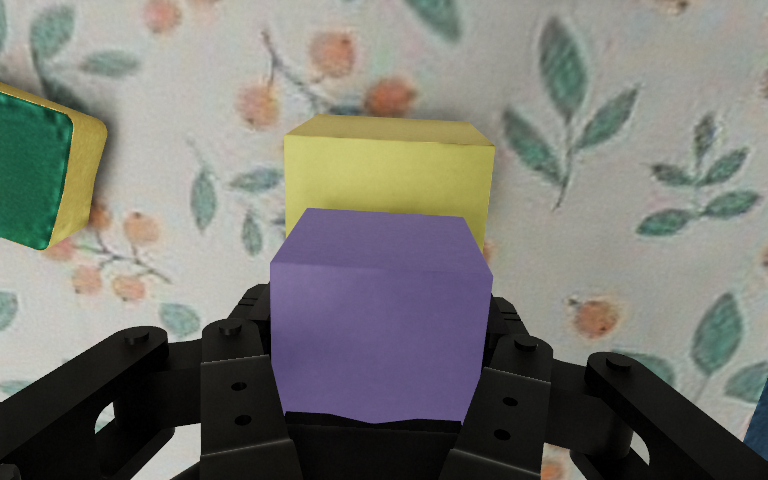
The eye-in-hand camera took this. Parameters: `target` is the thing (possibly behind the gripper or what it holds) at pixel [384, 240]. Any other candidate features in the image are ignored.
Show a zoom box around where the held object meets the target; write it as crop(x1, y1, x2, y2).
crop(130, 90, 520, 480)
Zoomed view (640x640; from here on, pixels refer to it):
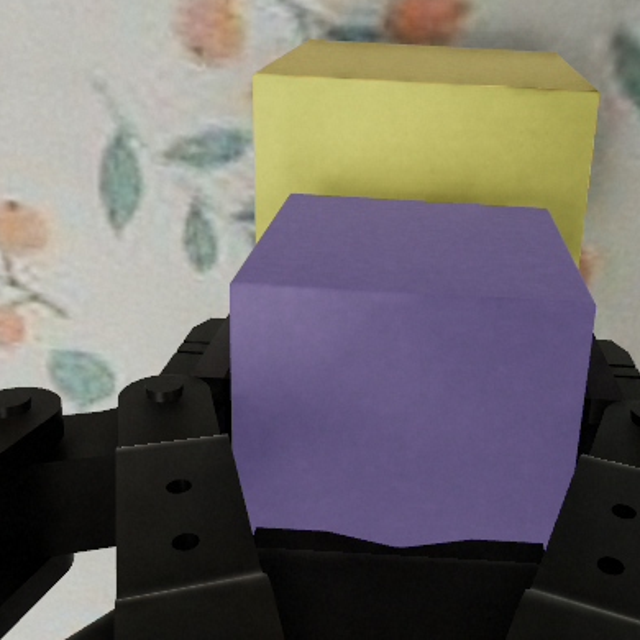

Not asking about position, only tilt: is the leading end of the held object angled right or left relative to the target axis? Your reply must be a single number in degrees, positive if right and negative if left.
-0.8

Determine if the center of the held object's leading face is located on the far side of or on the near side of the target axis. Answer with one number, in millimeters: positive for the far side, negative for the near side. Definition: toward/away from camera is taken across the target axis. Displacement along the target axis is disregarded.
10.8

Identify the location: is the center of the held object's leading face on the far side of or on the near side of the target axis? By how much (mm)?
10.8 mm to the far side

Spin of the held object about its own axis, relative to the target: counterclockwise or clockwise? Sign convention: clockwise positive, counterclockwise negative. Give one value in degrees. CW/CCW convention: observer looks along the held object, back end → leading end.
0.5

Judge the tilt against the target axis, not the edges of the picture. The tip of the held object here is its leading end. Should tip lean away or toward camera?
toward

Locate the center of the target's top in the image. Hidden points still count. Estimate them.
[417, 246]

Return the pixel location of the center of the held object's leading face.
[411, 319]

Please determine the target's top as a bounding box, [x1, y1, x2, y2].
[250, 71, 601, 400]

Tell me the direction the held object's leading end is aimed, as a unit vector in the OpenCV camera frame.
[0.02, -0.31, 0.95]

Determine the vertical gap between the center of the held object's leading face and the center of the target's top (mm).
14.2

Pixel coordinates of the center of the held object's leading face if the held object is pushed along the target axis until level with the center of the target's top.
[414, 292]

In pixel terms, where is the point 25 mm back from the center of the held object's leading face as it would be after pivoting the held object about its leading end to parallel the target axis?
[405, 380]
